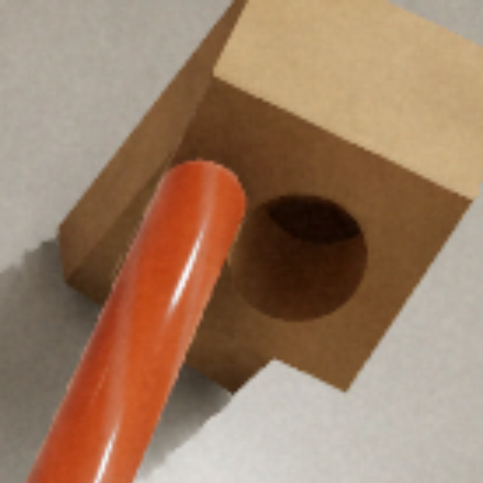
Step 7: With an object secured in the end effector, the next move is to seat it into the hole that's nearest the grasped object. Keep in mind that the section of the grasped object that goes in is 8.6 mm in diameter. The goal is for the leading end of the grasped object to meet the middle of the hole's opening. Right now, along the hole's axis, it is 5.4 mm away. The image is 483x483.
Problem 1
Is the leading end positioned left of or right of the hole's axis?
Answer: Left

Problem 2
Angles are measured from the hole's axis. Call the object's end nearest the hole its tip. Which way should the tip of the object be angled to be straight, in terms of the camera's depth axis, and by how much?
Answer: Away from the camera, 13°

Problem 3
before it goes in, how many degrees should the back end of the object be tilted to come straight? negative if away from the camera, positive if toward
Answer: +13°

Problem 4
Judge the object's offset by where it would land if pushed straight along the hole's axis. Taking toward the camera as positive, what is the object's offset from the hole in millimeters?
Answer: 6 mm

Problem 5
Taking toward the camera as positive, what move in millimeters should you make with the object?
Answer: -6 mm

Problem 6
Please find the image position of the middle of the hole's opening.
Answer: (297, 259)

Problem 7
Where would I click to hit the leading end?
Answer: (202, 196)

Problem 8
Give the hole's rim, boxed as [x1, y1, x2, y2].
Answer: [228, 194, 367, 321]

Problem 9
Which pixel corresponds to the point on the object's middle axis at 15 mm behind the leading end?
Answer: (156, 303)

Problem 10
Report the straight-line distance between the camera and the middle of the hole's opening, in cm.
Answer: 19.5 cm

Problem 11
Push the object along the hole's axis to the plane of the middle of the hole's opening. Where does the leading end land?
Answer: (214, 171)
